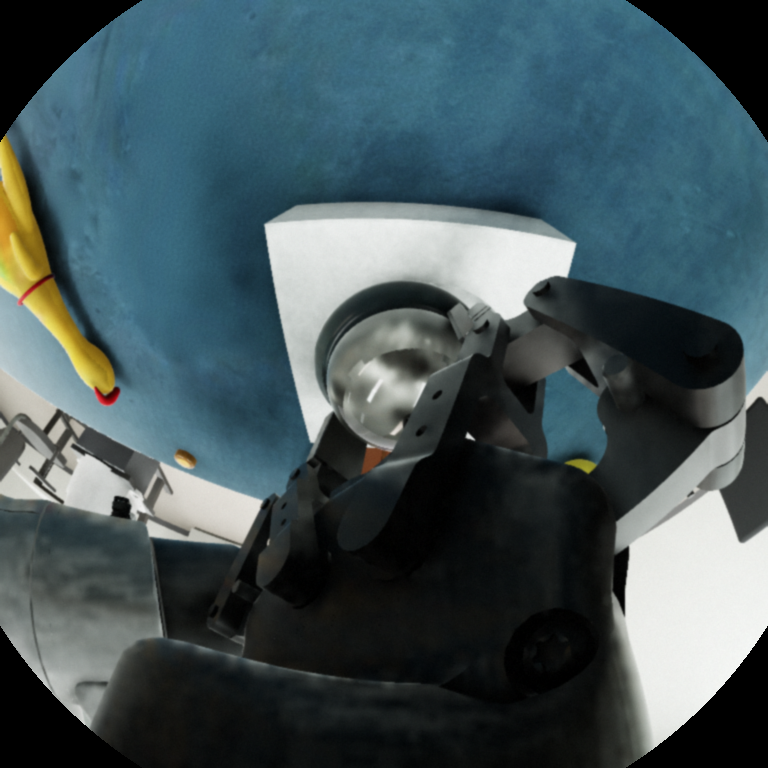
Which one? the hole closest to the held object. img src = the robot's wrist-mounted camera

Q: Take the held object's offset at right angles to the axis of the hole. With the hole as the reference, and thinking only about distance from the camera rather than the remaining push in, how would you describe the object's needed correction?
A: Further from the camera

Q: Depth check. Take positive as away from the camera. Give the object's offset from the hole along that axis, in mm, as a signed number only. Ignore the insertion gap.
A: -4

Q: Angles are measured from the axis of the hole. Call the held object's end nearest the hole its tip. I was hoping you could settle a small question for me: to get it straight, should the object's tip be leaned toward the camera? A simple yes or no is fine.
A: Yes

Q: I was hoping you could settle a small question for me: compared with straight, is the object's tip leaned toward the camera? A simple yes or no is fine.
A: No

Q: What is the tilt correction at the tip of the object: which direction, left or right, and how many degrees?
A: Right, 7°

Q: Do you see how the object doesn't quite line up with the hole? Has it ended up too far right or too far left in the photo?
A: It's ended up too far left.

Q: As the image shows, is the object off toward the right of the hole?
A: No
